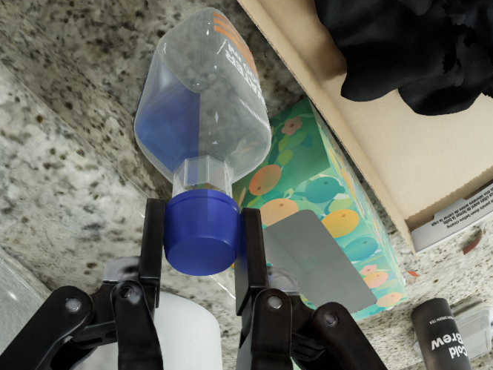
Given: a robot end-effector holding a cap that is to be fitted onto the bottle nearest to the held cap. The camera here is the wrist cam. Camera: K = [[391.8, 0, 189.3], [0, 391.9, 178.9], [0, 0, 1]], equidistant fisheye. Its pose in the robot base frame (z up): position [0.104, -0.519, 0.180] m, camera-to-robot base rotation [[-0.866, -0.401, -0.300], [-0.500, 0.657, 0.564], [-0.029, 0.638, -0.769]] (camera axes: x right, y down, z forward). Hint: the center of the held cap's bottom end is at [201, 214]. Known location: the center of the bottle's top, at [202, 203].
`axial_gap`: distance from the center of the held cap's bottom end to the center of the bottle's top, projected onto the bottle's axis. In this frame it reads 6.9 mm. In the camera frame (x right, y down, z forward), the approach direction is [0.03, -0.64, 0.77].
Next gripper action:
Tilt the cap's tail end 3 degrees towards the camera, pivoting on its leading end. Then slide it straight on.
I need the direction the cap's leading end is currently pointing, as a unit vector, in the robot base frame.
[0.05, -0.04, -1.00]
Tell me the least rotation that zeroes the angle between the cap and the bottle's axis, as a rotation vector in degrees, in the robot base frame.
[2, 3, 0]
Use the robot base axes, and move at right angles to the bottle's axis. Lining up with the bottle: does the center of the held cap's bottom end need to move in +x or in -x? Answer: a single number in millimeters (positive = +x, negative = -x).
0
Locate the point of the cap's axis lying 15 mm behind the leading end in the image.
[201, 244]
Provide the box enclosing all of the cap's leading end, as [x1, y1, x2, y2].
[162, 187, 239, 238]
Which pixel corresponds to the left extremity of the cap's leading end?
[162, 214]
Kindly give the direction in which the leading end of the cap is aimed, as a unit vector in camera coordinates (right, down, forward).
[0.01, -0.68, 0.73]
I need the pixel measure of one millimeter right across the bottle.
2.4
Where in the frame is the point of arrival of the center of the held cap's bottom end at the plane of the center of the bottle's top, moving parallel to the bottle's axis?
[201, 203]
